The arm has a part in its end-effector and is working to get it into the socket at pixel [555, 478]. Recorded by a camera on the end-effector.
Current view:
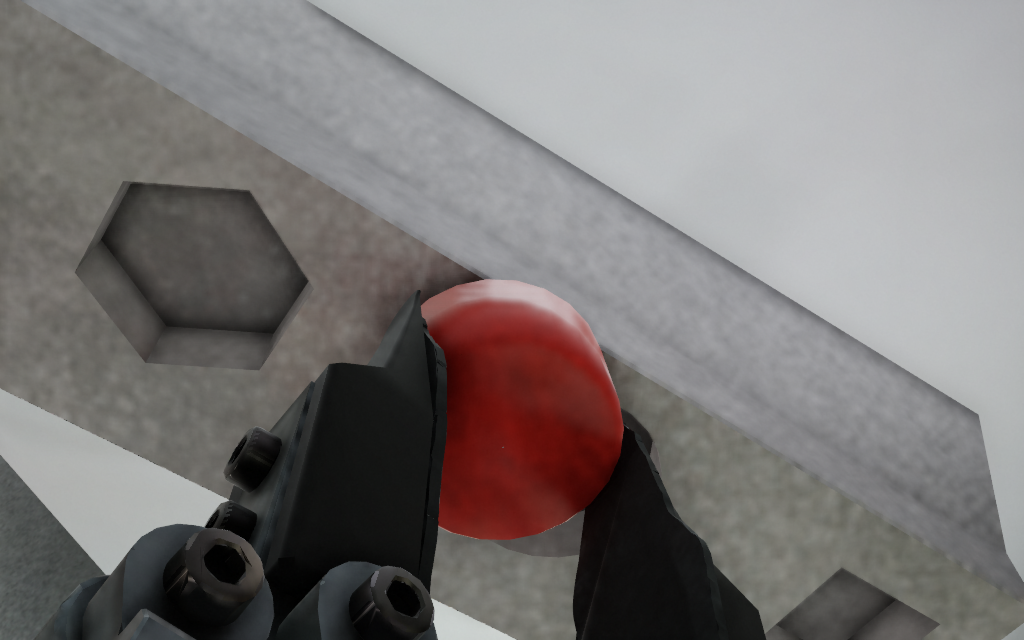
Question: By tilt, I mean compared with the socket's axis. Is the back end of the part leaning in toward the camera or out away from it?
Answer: toward

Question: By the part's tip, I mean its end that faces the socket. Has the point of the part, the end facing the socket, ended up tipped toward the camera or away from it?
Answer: Away from it

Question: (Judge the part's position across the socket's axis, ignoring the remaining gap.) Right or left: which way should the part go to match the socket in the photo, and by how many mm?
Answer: Right, 9 mm

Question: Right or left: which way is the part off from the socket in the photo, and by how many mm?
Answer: Left, 9 mm

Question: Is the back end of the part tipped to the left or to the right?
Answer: right

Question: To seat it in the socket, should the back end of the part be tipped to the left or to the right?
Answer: left

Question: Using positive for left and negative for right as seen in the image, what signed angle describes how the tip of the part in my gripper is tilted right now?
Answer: 5°

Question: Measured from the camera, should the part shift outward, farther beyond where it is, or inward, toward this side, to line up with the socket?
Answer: Outward

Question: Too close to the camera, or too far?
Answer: Too close.
